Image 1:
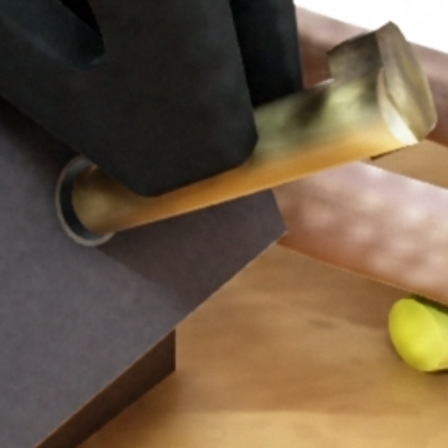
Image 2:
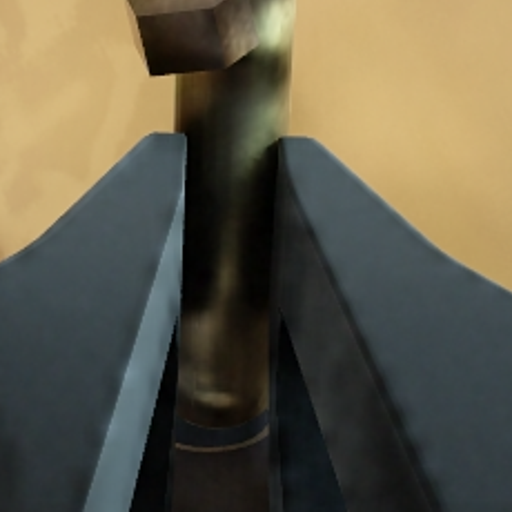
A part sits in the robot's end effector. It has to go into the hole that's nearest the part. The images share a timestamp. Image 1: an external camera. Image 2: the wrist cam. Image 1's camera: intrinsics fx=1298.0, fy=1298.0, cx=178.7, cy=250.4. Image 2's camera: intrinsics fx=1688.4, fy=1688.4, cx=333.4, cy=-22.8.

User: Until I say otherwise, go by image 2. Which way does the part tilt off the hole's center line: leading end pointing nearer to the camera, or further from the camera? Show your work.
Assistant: If it were straight, the part would be seen about 56° from end-on
It's seen about 51° from end-on
Its back end leans 56 - 51 = 5° nearer to the camera, so its leading end points further from the camera
Answer: Further
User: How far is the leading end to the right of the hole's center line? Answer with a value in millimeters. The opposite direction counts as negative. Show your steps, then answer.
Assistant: Leading end at (217, 406), hole at (209, 415)
Gap along the axis ≈ 1.0 mm
Pushed straight in, it lands at (217, 415)
Its miss has a component of 8.3 px to the right
Scale that way ≈ 12.16 px/mm
Offset = 8.3 / 12.16 = 0.7 mm
Answer: 0.7
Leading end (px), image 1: (93, 201)
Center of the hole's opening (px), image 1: (90, 199)
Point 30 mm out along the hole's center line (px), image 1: (322, 150)
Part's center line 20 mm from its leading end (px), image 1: (233, 155)
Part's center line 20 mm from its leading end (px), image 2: (222, 199)
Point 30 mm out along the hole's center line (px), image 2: (211, 81)
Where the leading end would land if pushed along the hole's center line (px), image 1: (87, 202)
